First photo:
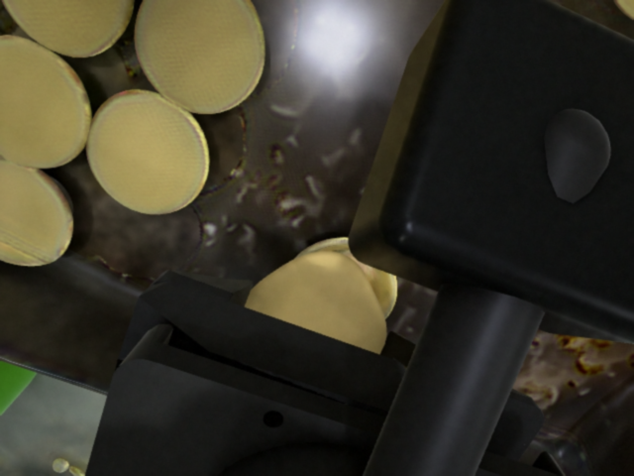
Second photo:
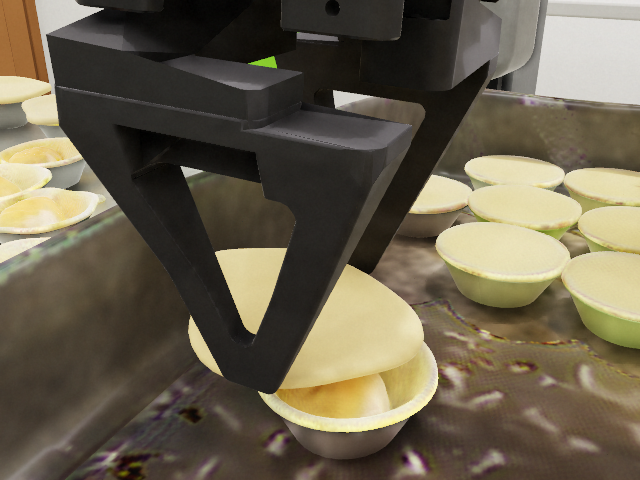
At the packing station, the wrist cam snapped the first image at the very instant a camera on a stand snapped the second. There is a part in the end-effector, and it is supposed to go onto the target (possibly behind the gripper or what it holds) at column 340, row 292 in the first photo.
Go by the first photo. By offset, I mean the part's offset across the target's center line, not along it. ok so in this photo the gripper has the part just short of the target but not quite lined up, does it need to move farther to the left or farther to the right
farther to the right

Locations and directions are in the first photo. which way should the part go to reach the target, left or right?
right

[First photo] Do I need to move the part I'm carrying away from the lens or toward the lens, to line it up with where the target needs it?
I need to move it toward the lens.

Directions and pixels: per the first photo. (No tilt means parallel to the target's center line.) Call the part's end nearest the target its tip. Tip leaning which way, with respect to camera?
Away from the camera.

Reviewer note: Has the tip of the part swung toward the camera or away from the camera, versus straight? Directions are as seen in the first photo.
The tip has swung 3° away from the camera.
